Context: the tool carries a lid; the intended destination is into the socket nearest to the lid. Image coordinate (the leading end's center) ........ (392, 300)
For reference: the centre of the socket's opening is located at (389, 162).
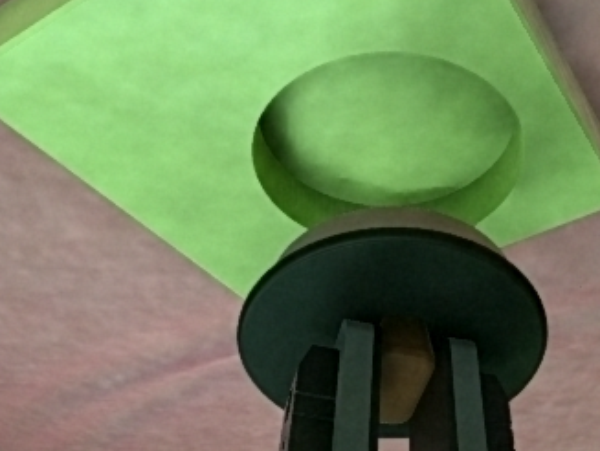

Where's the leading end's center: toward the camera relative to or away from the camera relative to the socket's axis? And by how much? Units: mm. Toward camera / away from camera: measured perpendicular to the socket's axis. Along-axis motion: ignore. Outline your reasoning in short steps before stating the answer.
Leading end at (392, 300), socket at (389, 162)
Gap along the axis ≈ 35.1 mm
Pushed straight in, it lands at (389, 177)
Its miss has a component of 14.9 px away from the camera
Scale that way ≈ 3.05 px/mm
Offset = 14.9 / 3.05 = 4.9 mm
=> 4.9 mm away
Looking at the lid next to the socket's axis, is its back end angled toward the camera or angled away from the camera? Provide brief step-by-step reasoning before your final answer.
If it were straight, the lid would be seen about 55° from end-on
It's seen about 46° from end-on
Its back end leans 55 - 46 = 9° toward the camera, so its leading end points away from the camera
=> toward
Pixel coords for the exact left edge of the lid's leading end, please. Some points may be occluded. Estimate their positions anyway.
(268, 303)
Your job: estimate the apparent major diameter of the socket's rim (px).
272
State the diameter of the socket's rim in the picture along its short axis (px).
195
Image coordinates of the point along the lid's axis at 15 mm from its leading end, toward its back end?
(393, 356)
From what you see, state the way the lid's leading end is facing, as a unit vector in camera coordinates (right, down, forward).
[-0.03, -0.70, 0.72]
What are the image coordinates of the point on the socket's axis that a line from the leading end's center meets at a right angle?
(392, 286)
